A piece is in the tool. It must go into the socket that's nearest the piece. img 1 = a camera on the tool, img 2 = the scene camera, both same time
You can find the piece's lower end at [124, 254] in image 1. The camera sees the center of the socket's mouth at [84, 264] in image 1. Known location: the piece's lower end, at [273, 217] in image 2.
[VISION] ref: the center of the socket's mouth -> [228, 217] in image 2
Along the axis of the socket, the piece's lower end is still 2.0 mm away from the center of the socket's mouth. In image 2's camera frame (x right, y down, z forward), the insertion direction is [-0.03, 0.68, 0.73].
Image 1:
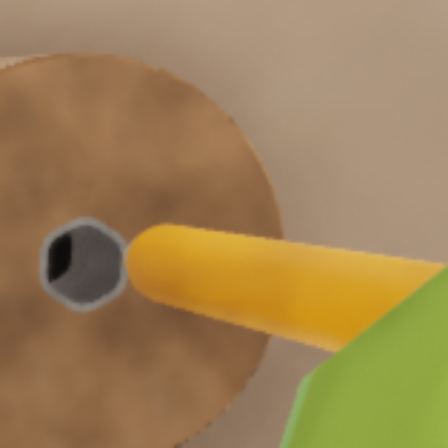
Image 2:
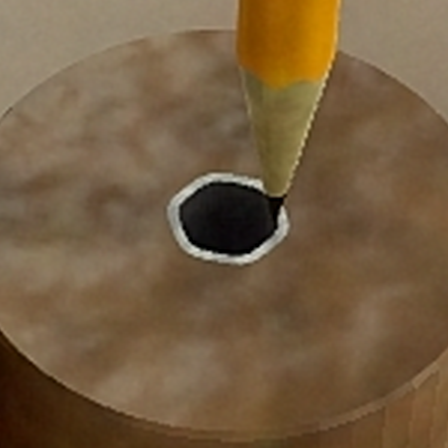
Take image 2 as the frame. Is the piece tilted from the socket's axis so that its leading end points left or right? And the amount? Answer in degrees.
0°
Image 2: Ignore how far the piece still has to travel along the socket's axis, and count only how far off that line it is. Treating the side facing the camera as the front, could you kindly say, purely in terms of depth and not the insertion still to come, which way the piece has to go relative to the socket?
Toward the back
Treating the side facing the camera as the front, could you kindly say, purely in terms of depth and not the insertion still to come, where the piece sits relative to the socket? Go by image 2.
In front of it
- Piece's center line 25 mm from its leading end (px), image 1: [180, 266]
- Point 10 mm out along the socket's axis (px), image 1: [105, 271]
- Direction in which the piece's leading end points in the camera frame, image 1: [-0.20, -0.04, 0.98]
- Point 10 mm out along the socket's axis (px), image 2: [232, 132]
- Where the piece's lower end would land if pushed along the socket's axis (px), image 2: [272, 233]
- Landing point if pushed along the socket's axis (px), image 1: [119, 253]
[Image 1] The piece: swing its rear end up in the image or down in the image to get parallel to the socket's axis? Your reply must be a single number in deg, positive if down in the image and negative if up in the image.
1
